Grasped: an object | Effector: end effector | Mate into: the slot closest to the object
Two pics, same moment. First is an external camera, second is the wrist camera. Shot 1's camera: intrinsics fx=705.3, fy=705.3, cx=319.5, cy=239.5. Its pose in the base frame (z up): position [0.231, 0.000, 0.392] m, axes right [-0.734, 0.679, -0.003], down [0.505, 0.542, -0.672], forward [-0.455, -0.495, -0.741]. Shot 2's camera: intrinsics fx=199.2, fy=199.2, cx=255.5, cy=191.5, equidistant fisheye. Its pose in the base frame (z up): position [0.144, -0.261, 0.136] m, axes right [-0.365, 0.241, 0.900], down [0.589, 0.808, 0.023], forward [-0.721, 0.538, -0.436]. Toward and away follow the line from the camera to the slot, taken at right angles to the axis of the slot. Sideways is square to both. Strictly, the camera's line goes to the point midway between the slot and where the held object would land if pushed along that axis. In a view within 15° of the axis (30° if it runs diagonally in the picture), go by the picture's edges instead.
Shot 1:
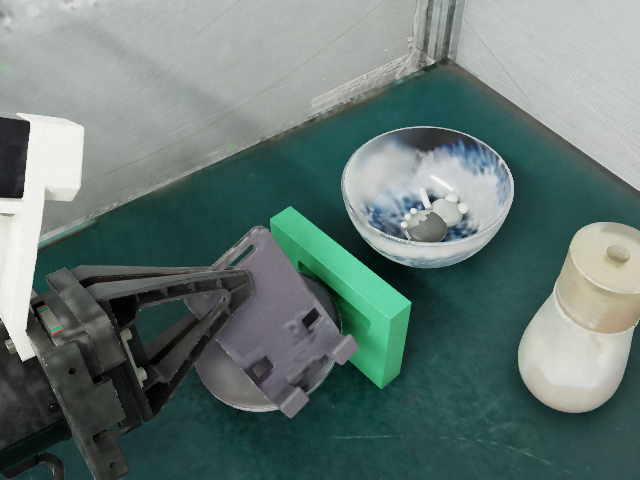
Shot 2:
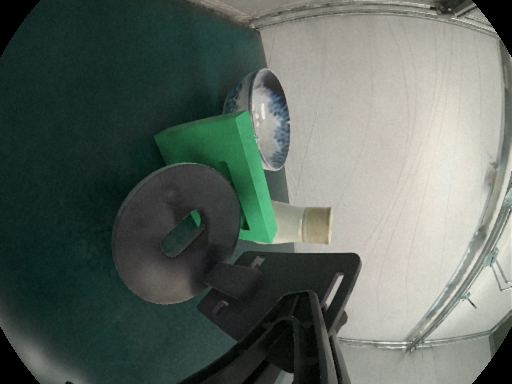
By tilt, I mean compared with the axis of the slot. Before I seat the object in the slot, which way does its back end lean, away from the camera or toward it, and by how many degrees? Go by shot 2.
Away from the camera, by 11 degrees.
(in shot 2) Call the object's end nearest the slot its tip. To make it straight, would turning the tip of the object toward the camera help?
No
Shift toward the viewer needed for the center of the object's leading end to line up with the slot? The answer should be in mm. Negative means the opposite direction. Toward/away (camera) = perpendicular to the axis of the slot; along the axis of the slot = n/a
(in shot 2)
-9
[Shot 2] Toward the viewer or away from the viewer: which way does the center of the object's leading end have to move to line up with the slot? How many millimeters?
away, 9 mm
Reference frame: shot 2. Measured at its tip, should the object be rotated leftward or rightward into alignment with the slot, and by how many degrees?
Leftward, 9°
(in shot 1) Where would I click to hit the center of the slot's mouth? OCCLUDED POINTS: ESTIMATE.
(332,294)
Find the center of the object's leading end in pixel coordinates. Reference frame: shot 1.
(320,284)
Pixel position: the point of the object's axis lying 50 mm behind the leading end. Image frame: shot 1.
(259,344)
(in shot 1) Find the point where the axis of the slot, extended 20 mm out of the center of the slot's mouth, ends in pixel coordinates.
(308,312)
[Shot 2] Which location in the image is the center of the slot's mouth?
(233,199)
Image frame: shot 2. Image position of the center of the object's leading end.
(234,194)
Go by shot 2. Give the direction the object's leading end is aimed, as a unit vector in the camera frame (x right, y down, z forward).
[0.57, -0.58, 0.58]
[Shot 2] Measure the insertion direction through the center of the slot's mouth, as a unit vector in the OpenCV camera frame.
[0.36, -0.59, 0.72]
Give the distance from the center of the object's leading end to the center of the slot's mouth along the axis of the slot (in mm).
3 mm
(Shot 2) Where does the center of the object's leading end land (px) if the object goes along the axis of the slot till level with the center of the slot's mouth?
(236,191)
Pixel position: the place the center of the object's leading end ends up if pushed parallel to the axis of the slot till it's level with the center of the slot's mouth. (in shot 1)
(324,281)
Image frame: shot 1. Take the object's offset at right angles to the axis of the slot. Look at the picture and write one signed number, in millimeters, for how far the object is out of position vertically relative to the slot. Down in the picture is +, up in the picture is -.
-9 mm
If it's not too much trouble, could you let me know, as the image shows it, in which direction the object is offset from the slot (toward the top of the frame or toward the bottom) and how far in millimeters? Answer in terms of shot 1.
Toward the top of the frame, 9 mm
